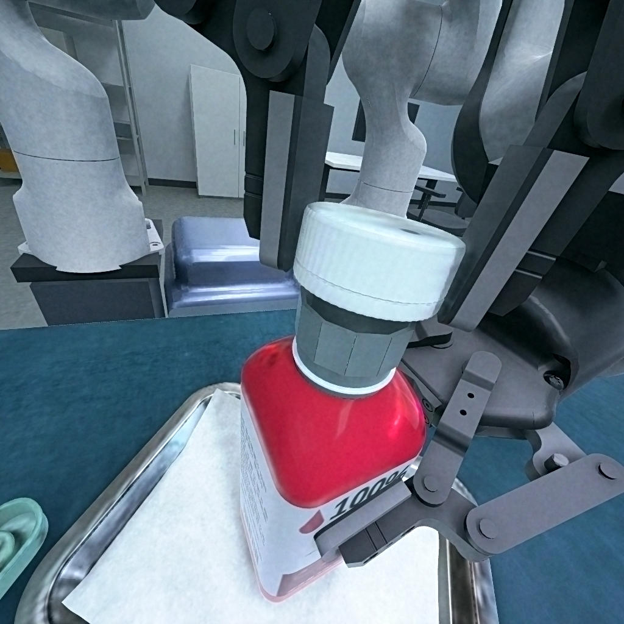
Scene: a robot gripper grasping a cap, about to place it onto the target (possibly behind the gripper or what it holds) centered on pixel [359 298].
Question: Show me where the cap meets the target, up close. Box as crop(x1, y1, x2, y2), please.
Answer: crop(230, 130, 490, 390)
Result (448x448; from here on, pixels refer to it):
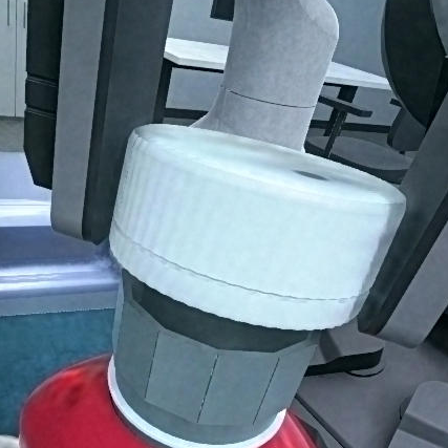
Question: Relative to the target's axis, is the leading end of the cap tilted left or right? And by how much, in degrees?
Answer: 1° left
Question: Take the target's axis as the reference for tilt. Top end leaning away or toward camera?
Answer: away
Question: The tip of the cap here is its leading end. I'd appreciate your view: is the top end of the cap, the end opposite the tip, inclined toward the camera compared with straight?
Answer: No
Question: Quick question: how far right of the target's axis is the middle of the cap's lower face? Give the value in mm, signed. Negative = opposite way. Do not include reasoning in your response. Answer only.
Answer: 0.2
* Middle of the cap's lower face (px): x=232, y=265
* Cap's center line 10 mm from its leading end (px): x=250, y=206
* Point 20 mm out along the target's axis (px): x=257, y=176
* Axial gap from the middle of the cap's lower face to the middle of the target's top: 5.2 mm
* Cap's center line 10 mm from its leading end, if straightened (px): x=249, y=208
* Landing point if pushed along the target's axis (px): x=224, y=292
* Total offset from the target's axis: 0.3 mm
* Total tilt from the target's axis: 8°
